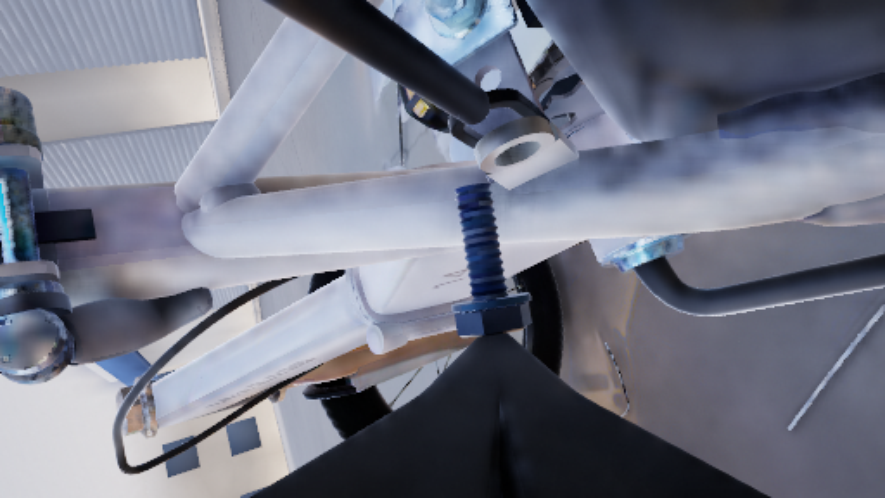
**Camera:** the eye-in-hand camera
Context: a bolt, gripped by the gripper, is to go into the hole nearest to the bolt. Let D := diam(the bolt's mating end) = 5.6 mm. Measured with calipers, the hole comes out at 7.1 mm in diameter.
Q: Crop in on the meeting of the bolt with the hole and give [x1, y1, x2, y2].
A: [290, 60, 630, 400]
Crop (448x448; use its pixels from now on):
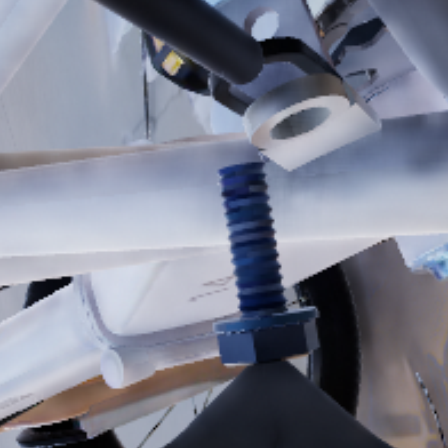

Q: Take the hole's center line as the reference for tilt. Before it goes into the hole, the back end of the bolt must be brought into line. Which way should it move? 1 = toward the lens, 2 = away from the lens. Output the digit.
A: 1

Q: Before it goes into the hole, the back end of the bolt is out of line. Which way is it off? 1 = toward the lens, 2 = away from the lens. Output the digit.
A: 2

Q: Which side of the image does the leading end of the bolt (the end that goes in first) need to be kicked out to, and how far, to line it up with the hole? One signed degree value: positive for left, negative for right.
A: 11°

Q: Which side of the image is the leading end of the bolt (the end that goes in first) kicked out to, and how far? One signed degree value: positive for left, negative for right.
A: -11°
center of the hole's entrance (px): [300, 123]
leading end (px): [240, 168]
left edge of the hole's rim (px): [270, 134]
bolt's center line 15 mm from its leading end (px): [261, 297]
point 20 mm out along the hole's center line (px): [362, 285]
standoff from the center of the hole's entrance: 2.6 mm
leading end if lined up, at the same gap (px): [307, 143]
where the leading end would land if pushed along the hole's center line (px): [233, 147]
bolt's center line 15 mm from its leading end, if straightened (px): [283, 289]
